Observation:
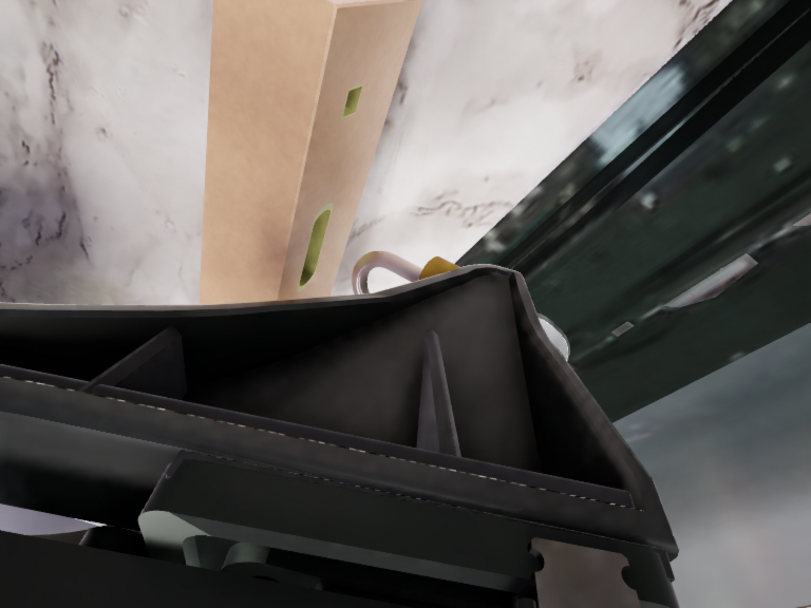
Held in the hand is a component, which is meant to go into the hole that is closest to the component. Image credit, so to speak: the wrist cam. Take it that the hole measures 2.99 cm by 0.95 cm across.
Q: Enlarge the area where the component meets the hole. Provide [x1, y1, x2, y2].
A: [240, 170, 410, 340]
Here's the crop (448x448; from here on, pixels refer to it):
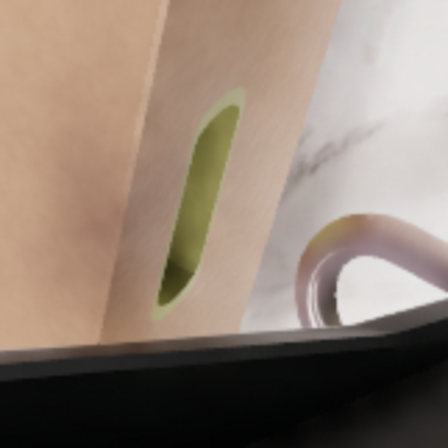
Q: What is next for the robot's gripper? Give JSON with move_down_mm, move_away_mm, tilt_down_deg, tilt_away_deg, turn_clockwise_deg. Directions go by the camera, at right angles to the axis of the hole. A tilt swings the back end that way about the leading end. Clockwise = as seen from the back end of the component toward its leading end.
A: {"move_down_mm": 0.2, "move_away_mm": 0.0, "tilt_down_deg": 1, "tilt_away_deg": 14, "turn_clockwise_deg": -3}
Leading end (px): [299, 269]
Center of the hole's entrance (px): [196, 210]
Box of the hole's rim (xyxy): [157, 105, 239, 306]
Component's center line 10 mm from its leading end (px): [367, 307]
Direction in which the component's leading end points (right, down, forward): [-0.82, -0.46, 0.33]
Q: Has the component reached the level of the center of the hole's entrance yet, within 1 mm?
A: No
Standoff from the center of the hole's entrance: 14.6 mm
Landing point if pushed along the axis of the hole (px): [197, 209]
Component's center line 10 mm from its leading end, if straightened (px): [371, 311]
